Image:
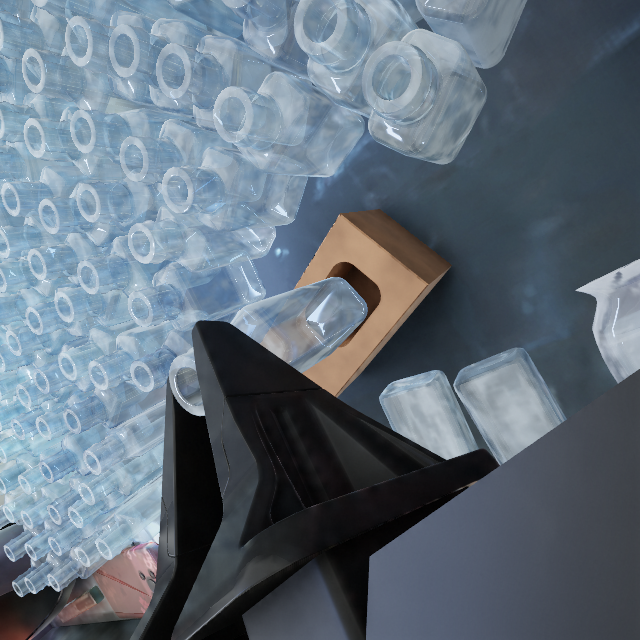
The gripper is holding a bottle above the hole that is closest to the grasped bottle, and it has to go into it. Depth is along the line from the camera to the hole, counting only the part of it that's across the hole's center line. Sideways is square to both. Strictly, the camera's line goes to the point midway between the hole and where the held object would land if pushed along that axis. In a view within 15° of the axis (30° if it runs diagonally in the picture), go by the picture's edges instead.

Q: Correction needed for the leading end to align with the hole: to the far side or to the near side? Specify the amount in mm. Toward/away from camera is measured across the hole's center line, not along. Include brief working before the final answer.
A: Leading end at (333, 315), hole at (340, 306)
Gap along the axis ≈ 2.7 mm
Pushed straight in, it lands at (335, 314)
Its miss has a component of 8.6 px to the far side
Scale that way ≈ 1.97 px/mm
Offset = 8.6 / 1.97 = 4.4 mm
So: 4.4 mm to the near side
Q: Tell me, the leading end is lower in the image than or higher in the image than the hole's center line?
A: lower
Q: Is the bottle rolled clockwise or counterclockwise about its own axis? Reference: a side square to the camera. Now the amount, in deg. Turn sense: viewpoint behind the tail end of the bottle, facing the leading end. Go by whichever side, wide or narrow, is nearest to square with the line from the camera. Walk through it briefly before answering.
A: Across its leading end, its midline runs from (316, 297) to (350, 334)
Square to the camera, that would run from (321, 292) to (344, 338)
So it's rolled about 19° counterclockwise
So: 19 degrees counterclockwise
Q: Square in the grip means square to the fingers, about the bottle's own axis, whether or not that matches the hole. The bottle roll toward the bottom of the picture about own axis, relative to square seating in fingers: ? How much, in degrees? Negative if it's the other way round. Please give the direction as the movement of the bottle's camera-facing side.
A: 4
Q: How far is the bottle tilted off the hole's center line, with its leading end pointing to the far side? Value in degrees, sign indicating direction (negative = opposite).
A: -1
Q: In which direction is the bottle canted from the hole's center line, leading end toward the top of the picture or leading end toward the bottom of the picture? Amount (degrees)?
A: 2 degrees down
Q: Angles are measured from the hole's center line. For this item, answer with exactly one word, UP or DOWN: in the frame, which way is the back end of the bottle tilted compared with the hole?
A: UP
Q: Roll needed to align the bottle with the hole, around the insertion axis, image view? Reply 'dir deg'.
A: ccw 6
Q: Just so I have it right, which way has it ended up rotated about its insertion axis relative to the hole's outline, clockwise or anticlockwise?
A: Clockwise
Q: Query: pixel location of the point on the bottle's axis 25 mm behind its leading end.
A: (302, 331)
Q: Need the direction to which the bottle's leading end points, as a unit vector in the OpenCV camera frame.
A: [0.51, -0.25, 0.83]
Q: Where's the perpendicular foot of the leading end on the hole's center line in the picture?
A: (338, 307)
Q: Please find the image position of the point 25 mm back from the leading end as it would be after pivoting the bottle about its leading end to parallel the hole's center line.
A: (304, 332)
